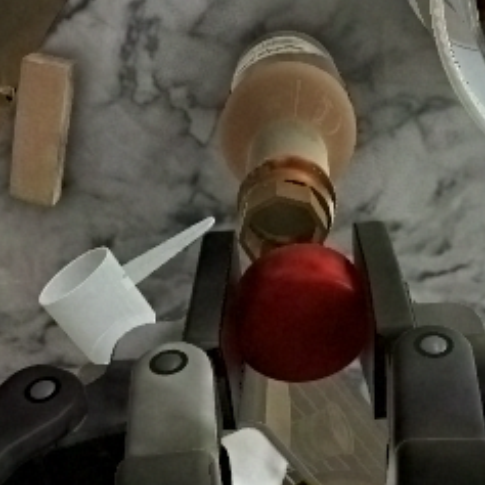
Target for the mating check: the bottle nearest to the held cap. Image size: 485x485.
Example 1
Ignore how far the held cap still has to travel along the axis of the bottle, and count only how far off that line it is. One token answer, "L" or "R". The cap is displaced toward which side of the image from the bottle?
R
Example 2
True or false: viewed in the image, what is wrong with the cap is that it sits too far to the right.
True
